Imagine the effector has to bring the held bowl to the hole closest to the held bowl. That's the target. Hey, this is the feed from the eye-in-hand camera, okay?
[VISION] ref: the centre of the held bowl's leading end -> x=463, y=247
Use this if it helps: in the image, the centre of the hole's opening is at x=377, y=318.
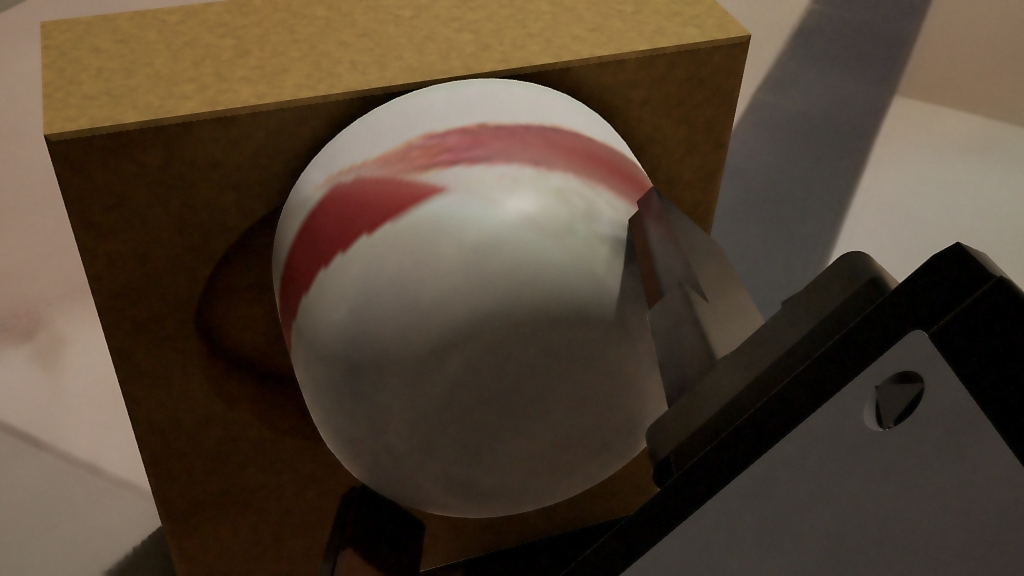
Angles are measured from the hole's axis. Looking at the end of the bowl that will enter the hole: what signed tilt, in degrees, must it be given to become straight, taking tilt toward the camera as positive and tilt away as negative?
3°

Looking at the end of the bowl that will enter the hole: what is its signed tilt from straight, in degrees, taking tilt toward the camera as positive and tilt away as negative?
-3°

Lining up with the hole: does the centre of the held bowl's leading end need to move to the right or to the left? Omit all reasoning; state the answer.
left

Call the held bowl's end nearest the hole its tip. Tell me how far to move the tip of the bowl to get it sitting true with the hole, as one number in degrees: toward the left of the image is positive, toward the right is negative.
2°

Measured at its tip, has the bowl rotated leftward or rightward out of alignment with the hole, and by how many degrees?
Rightward, 2°

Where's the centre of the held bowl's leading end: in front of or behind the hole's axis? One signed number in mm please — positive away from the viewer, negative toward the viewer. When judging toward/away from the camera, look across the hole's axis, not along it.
-17.2

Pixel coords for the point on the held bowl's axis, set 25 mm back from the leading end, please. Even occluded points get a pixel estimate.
x=496, y=325

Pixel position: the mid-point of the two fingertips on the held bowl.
x=519, y=382

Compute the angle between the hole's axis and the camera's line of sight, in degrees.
44

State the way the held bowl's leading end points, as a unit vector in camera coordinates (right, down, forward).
[-0.28, -0.61, 0.74]

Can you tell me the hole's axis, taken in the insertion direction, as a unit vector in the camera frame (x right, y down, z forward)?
[-0.33, -0.63, 0.70]

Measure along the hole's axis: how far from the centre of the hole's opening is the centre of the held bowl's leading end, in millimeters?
8.5 mm

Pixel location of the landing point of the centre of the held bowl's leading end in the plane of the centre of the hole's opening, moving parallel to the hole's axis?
x=451, y=222

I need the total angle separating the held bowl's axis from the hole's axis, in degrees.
4
